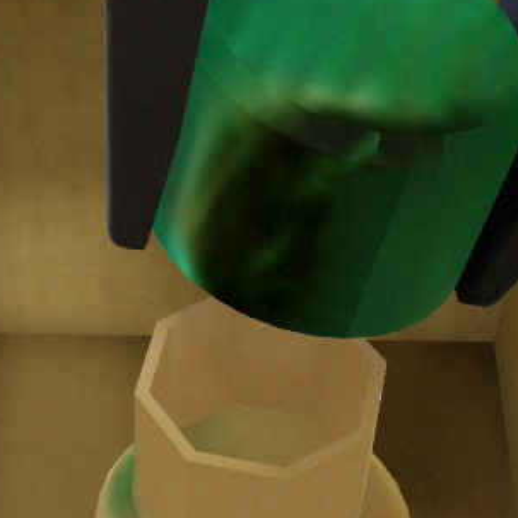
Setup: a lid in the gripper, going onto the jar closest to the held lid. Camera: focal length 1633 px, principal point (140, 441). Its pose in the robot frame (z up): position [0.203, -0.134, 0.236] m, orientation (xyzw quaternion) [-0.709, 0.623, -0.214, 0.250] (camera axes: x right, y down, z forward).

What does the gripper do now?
Tilt the lid's tail end 10.9° left, pivoting on its lower end. Move the lid 3.0 mm left and 4.5 mm closer to the camera. Then push it straight on.
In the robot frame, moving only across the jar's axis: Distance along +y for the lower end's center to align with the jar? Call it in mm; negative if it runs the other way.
2.9
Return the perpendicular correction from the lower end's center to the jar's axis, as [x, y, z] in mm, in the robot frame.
[-4.5, 2.9, 0.0]
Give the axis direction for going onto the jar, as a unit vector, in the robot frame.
[0.00, 0.00, -1.00]
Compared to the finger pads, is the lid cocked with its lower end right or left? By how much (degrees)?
0.0°
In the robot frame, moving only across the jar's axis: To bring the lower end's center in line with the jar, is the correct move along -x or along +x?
-x
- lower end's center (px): (304, 216)
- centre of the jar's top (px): (261, 376)
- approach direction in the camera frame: [0.01, 0.62, 0.78]
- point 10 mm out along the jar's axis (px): (266, 311)
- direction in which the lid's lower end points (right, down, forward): [-0.18, 0.61, 0.77]
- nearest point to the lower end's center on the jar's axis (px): (270, 247)
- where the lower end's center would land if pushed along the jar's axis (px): (292, 346)
